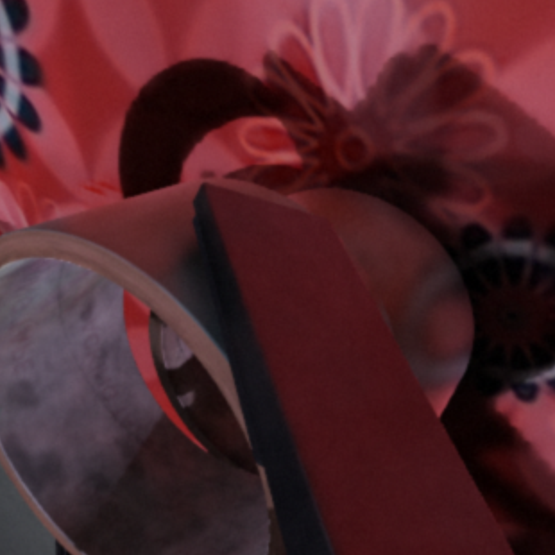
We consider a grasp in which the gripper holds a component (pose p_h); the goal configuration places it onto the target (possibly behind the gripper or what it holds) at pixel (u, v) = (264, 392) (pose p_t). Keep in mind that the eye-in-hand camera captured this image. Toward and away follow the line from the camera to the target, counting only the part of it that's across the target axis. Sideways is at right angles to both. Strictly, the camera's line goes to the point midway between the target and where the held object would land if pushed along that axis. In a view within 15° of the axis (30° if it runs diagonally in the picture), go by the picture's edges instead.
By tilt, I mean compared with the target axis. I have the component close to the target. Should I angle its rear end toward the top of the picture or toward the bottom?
Bottom
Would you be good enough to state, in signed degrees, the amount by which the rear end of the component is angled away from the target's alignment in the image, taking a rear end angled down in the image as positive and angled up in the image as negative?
-3°
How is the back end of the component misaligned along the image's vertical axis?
Tilted up
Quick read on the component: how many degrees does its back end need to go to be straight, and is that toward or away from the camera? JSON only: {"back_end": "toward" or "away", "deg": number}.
{"back_end": "away", "deg": 6}
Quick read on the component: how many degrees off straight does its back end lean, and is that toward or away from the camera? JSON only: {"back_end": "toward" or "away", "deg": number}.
{"back_end": "toward", "deg": 6}
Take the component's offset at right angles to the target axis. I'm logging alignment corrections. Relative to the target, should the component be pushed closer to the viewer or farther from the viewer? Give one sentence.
It should be pushed farther from the viewer.
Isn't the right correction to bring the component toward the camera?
No
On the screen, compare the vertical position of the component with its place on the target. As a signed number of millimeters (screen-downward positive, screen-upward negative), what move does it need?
+13.5 mm
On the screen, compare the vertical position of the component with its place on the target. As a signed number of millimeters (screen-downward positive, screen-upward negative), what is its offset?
-13.5 mm
